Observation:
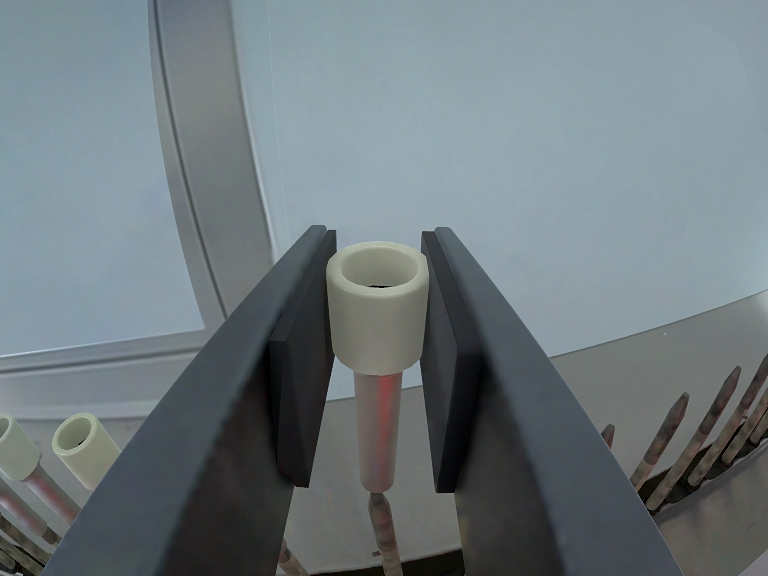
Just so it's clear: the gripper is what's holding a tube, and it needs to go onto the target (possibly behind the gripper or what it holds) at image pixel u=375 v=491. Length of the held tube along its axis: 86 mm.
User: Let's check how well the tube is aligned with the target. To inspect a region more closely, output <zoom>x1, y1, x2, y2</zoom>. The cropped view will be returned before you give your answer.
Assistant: <zoom>340, 400, 440, 500</zoom>
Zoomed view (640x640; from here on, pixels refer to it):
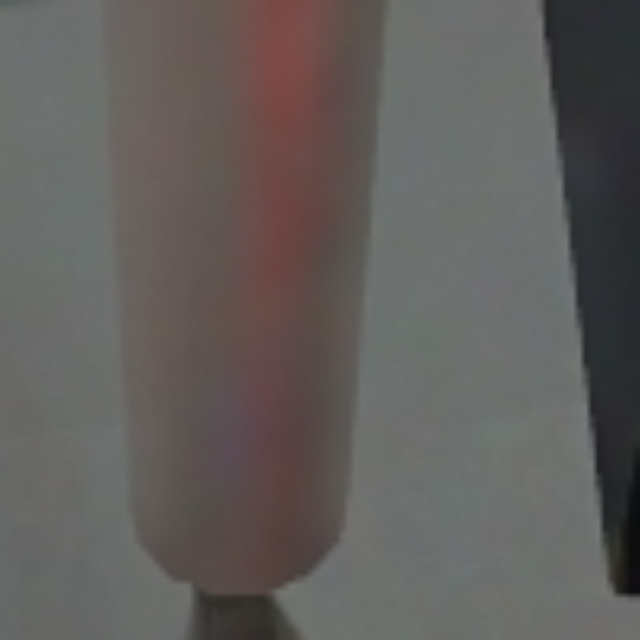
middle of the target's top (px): [227, 584]
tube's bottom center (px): [238, 501]
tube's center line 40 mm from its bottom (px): [241, 71]
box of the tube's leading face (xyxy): [128, 411, 348, 595]
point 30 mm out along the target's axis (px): [165, 282]
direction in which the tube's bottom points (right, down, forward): [-0.02, 0.83, 0.56]
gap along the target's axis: 9.2 mm
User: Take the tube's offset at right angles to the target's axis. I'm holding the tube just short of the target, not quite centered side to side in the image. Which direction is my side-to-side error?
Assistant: Rightward.
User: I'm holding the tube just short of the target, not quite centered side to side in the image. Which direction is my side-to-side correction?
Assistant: Leftward.
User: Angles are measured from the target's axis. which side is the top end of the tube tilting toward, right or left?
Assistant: right
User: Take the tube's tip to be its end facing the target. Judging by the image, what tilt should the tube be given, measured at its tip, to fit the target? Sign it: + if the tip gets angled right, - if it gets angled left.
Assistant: 5.0°
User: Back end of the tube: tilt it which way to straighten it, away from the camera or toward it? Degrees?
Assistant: Away from the camera, 5.4°
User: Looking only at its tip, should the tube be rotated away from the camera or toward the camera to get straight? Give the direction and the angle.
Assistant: Toward the camera, 5.4°
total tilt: 7.4 deg
